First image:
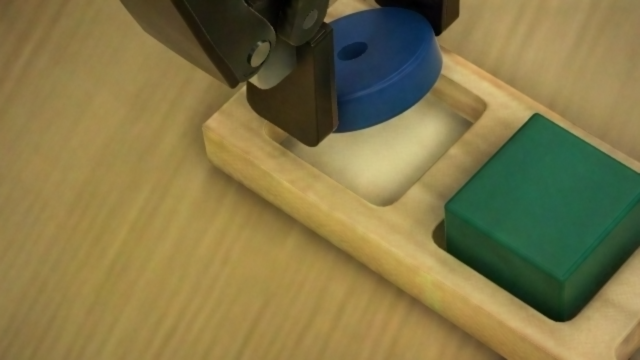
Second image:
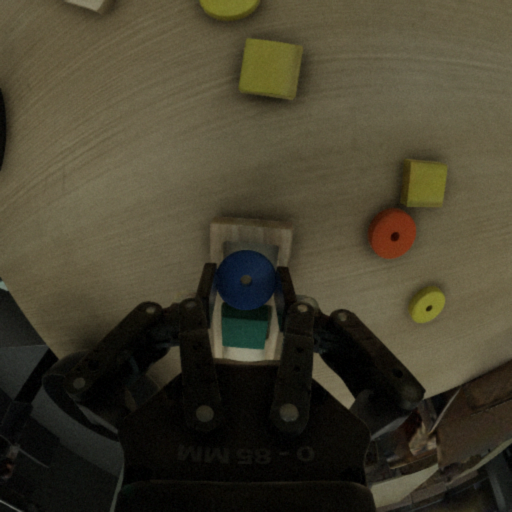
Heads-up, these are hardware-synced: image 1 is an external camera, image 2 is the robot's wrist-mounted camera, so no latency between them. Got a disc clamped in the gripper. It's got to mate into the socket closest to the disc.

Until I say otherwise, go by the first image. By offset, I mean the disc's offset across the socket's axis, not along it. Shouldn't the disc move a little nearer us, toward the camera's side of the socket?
No
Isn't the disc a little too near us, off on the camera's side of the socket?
Yes
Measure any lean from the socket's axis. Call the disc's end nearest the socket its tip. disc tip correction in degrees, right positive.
-14.3
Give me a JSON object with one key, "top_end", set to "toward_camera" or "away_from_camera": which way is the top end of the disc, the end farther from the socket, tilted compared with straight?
{"top_end": "away_from_camera"}
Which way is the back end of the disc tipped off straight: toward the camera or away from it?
The back end is tipped away from the camera.
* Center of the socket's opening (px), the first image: (374, 117)
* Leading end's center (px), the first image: (366, 87)
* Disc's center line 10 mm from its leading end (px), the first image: (352, 51)
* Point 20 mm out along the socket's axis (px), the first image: (370, 62)
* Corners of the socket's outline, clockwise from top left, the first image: (257, 130), (365, 28), (492, 104), (384, 212)
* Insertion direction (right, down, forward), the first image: [0.08, 0.60, 0.80]
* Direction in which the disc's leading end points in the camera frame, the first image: [0.33, 0.78, 0.52]
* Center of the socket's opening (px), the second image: (249, 268)
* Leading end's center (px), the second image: (245, 278)
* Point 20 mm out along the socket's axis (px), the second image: (247, 285)
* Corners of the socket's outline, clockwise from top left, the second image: (220, 240), (281, 245), (275, 293), (220, 289)
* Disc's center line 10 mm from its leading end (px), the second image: (246, 280)
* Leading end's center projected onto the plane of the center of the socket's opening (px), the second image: (247, 268)
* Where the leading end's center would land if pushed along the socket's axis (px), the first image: (369, 121)
